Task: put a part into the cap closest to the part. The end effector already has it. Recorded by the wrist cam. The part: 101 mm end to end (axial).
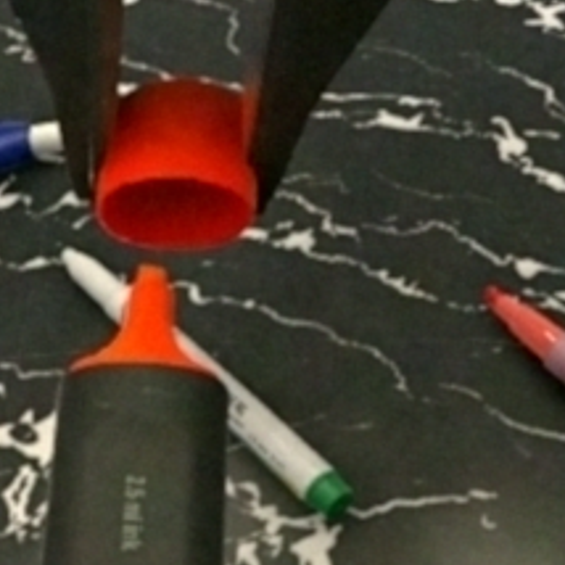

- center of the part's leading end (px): [152, 266]
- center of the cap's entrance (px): [175, 213]
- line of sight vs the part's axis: 48°
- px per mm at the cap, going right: 5.9
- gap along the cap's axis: 2.9 mm
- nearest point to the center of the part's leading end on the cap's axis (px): [174, 224]
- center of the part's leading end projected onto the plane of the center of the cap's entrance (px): [153, 254]
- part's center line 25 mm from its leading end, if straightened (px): [143, 372]
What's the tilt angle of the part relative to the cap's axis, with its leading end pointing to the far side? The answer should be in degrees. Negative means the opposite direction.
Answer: -5
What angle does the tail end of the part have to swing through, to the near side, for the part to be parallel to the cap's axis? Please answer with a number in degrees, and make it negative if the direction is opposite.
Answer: 5
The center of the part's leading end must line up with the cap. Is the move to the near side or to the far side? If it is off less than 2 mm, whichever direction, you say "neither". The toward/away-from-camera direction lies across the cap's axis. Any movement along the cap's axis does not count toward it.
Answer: near side
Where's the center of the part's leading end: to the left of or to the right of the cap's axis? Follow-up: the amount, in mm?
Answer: left, 3.2 mm
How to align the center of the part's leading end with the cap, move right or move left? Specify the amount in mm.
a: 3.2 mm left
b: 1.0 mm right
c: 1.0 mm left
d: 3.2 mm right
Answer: d
